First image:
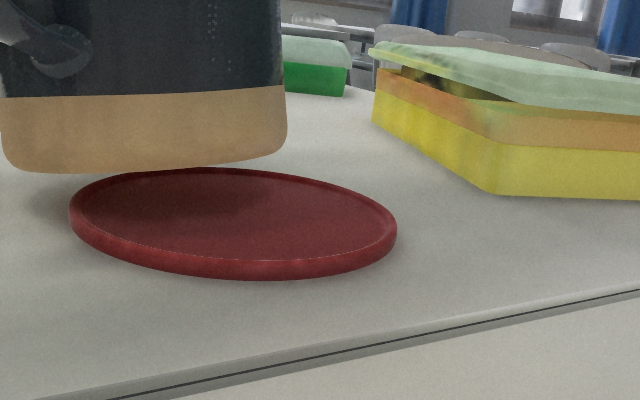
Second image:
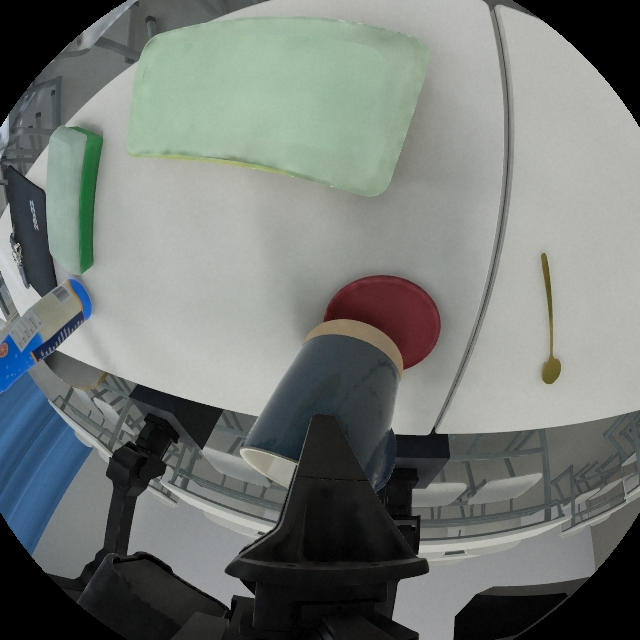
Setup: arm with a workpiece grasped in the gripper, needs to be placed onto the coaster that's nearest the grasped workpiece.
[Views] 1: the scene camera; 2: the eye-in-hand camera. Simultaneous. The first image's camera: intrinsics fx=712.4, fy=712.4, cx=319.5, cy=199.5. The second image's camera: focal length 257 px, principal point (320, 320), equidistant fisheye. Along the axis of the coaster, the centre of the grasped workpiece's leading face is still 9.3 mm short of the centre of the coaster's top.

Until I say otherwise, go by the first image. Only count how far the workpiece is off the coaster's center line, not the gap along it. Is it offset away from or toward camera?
Away
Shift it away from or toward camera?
Toward
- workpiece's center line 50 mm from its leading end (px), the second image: (332, 409)
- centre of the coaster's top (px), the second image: (381, 332)
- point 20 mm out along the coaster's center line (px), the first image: (243, 134)
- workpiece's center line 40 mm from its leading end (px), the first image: (140, 14)
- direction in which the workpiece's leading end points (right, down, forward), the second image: [0.36, -0.60, 0.71]
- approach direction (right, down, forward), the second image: [0.20, -0.57, 0.80]
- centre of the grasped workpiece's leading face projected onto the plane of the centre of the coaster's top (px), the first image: (151, 189)
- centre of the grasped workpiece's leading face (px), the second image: (354, 356)
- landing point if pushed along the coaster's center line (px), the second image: (355, 348)
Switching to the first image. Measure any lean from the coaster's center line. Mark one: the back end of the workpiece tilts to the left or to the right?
left
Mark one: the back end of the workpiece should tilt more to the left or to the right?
right
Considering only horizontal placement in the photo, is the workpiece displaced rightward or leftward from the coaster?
It's displaced leftward.
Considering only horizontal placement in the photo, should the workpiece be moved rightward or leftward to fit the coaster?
It should be moved rightward.
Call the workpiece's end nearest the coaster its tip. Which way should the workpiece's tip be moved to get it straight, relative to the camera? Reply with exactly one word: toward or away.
away
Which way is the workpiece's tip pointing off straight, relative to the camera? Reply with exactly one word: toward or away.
toward
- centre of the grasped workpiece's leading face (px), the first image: (152, 158)
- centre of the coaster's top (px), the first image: (238, 204)
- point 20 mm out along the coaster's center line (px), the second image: (381, 349)
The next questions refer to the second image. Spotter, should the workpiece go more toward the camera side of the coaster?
Yes
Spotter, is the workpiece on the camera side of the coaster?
No
